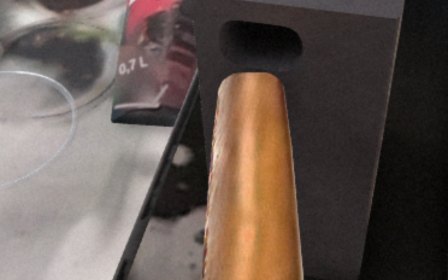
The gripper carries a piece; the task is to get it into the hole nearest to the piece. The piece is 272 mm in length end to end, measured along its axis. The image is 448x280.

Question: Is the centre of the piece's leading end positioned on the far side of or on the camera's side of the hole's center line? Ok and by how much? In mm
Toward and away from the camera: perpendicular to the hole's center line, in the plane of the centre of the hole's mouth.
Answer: Far side, 2.9 mm
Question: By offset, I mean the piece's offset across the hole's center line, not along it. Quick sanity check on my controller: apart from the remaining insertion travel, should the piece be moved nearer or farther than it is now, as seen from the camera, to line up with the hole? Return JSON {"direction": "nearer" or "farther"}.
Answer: {"direction": "nearer"}
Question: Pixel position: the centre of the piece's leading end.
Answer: (251, 87)
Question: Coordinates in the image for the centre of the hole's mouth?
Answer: (260, 46)
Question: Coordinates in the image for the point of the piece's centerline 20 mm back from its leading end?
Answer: (252, 183)
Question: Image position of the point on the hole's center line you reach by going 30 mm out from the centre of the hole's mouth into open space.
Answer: (212, 179)
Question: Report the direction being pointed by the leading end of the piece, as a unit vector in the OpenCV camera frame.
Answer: [0.03, -0.77, 0.64]
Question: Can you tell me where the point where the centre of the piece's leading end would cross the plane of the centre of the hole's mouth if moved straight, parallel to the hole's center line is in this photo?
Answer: (261, 60)
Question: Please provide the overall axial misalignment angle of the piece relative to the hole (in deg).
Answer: 14 deg
